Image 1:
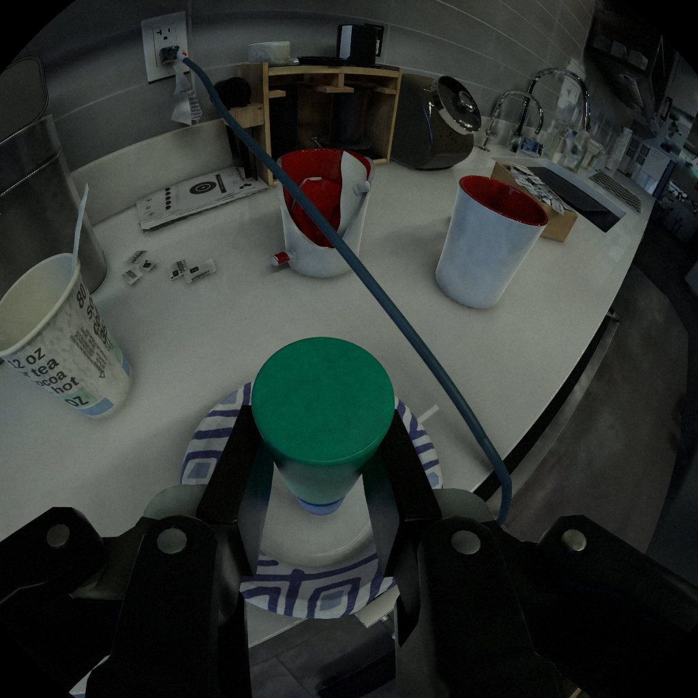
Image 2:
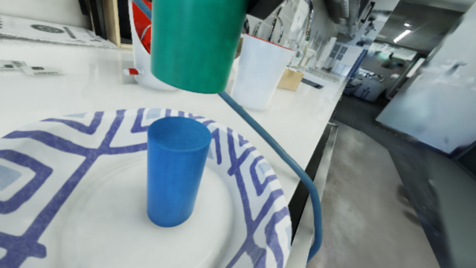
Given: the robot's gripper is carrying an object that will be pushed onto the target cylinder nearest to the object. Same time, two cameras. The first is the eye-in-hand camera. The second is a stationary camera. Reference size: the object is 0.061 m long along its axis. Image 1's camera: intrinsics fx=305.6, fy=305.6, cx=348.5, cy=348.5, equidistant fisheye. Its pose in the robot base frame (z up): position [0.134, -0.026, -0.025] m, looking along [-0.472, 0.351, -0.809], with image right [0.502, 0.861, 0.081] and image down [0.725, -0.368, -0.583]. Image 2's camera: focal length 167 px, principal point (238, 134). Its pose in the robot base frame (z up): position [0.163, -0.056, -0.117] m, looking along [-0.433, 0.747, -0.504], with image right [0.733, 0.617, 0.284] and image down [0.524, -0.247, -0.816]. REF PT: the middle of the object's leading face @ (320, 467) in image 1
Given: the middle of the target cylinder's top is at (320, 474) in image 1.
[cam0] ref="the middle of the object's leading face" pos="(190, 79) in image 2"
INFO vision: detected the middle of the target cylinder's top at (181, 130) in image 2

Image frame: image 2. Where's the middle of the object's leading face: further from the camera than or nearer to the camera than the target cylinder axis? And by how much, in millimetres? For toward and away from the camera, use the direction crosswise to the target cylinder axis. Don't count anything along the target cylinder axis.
Nearer, 2.5 mm
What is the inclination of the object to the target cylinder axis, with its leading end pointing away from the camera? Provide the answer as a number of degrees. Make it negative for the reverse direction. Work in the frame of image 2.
0
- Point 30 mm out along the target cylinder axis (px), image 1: (319, 457)
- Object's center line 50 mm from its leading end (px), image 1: (322, 414)
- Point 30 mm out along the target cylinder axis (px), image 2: (190, 67)
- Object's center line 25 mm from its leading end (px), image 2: (203, 2)
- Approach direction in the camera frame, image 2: [-0.28, 0.82, 0.50]
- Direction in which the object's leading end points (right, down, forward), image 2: [-0.30, 0.82, 0.50]
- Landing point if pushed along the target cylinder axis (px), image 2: (182, 133)
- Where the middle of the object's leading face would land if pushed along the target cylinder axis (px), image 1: (320, 480)
